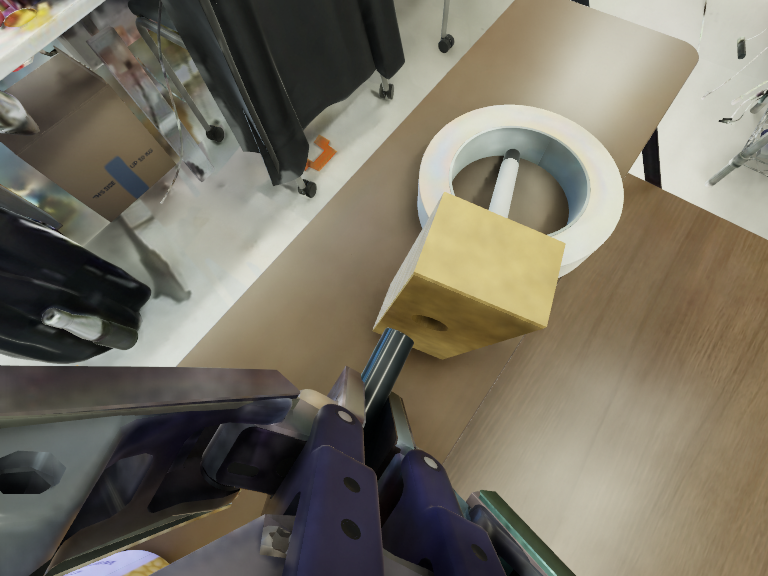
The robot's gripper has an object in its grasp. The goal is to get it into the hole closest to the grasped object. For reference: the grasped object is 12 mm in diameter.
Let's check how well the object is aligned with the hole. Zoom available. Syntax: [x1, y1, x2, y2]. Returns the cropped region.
[340, 250, 510, 420]
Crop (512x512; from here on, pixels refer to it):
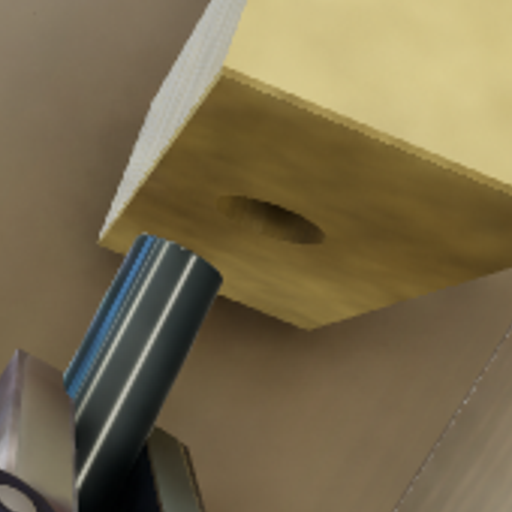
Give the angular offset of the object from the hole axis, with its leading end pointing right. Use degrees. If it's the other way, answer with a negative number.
6.1
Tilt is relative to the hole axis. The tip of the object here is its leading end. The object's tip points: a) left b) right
b
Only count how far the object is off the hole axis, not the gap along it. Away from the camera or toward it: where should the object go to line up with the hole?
Away from it
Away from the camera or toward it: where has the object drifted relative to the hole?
Toward it
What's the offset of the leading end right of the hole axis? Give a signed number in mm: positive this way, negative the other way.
-9
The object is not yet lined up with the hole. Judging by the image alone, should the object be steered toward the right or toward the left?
Toward the right
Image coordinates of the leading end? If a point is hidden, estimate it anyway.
[179, 258]
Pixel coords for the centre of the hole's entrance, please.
[269, 220]
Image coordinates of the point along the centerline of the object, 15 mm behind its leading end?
[124, 368]
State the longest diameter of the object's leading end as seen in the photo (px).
98
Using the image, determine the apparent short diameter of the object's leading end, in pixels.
24
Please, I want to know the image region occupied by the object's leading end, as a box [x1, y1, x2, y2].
[136, 233, 223, 282]
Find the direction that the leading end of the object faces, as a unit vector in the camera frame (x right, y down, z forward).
[0.45, -0.83, 0.34]
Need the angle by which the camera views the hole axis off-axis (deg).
74.1
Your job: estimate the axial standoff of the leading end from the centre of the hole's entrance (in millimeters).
10
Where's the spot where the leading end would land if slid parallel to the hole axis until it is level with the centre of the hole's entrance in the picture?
[206, 185]
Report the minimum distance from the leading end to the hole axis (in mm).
11
